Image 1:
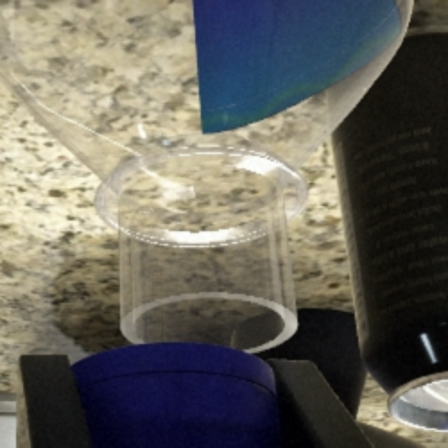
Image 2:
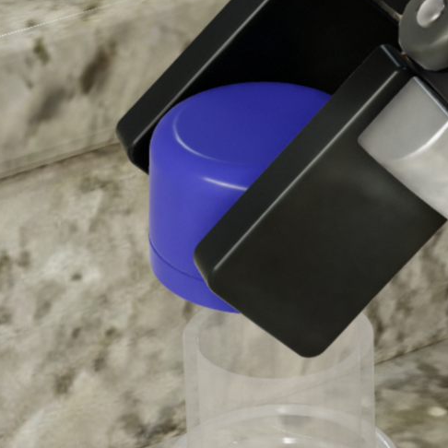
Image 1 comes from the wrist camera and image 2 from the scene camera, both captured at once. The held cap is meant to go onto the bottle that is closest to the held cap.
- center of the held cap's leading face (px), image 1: [165, 380]
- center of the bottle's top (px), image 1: [207, 327]
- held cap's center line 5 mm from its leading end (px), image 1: [167, 414]
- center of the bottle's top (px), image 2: [277, 335]
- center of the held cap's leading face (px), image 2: [262, 256]
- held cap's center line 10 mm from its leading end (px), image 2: [261, 190]
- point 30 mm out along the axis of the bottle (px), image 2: [271, 133]
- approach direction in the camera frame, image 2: [0.05, 0.87, 0.50]
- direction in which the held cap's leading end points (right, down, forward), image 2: [0.03, 0.85, 0.52]
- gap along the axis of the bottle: 8.5 mm
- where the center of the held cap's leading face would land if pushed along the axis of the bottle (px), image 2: [264, 311]
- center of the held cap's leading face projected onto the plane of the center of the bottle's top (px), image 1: [162, 324]
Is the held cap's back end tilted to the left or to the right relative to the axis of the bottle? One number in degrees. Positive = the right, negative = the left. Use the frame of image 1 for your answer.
2
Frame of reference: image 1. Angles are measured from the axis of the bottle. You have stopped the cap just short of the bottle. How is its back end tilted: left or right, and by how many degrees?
Right, 2°
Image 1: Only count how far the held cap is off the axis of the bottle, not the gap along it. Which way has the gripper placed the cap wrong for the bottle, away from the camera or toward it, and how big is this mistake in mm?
Toward the camera, 1.7 mm.
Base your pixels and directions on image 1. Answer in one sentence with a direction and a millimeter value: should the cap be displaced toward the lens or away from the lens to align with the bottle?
It should be displaced 1.7 mm away from the lens.
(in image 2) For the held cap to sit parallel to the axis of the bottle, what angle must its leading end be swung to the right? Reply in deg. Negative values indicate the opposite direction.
1
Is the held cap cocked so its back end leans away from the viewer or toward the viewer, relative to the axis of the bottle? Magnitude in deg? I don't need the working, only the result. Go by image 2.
toward, 2°
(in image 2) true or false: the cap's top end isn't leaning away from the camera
true
